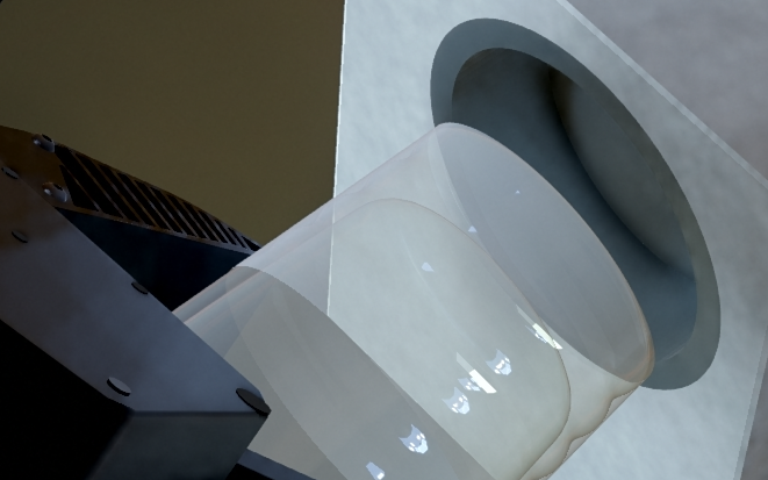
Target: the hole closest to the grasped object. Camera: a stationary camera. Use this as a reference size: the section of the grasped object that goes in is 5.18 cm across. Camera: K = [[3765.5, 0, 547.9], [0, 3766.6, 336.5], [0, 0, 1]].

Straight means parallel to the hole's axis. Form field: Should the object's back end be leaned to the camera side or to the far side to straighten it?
The back end should be leaned 8° to the camera side.
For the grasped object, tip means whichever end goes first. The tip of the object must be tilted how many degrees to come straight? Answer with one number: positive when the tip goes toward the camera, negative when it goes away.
-8°
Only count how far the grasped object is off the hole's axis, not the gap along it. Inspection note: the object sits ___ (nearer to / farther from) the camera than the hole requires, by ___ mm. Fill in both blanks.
Farther from, 3 mm
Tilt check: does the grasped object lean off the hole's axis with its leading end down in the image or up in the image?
Up
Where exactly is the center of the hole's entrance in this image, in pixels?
(571, 207)
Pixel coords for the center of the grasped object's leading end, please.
(544, 249)
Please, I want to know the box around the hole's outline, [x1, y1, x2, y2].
[452, 47, 697, 361]
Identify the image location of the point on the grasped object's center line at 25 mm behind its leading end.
(422, 353)
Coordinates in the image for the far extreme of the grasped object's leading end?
(501, 276)
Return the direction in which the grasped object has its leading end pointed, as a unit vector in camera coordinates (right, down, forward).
[0.72, -0.62, 0.31]
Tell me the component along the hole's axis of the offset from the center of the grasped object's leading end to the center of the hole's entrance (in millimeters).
6
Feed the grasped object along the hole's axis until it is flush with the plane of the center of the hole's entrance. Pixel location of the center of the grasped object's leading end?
(574, 229)
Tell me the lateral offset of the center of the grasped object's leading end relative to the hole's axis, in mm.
4
